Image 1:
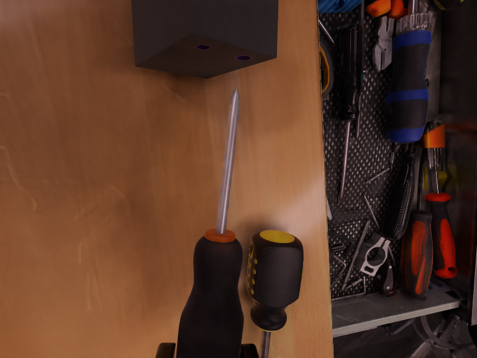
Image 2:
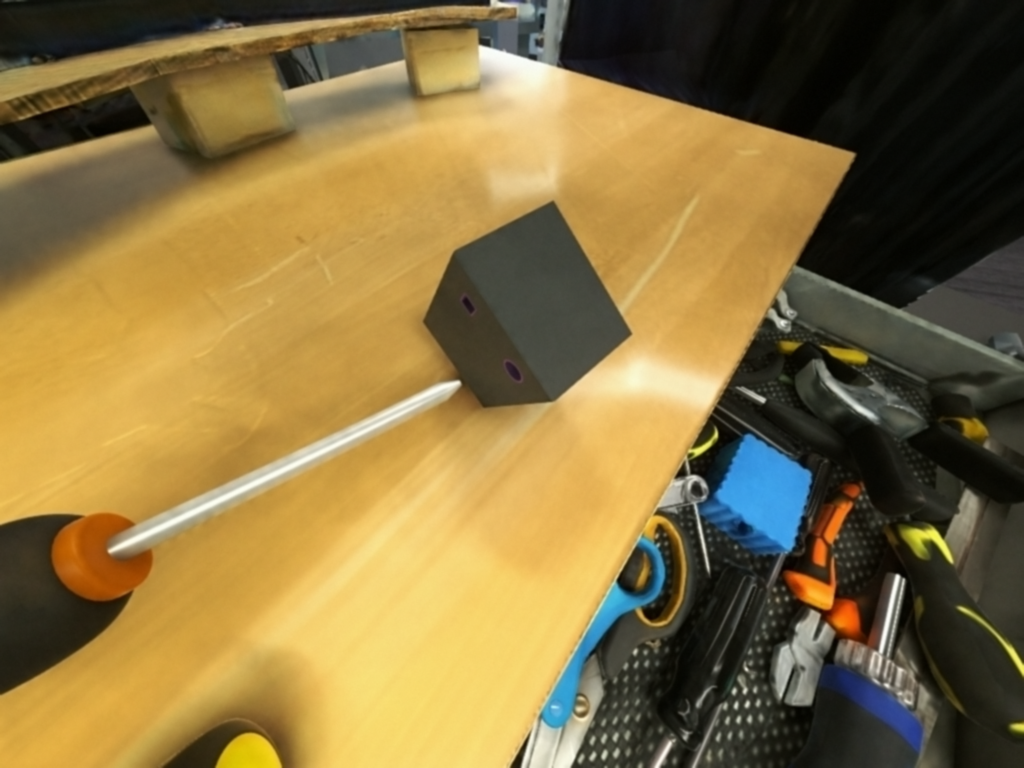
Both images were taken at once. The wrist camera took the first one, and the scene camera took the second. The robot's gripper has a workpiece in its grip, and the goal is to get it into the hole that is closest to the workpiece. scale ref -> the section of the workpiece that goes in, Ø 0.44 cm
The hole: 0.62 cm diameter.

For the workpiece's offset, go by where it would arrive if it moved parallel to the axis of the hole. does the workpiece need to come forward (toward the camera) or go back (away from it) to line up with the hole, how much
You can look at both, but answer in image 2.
back, 3 mm
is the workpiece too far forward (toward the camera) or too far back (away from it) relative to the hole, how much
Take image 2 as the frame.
too far forward, 3 mm
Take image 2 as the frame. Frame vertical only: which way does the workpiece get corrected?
Toward the bottom
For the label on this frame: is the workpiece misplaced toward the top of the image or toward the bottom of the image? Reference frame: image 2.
Top
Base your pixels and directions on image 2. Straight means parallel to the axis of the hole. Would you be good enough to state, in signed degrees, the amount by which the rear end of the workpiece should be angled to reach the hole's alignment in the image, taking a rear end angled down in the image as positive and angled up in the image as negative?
+9°
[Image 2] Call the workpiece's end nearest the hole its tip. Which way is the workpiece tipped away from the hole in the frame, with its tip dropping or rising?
dropping
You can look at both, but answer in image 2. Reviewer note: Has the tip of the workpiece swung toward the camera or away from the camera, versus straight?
The tip has swung 2° away from the camera.
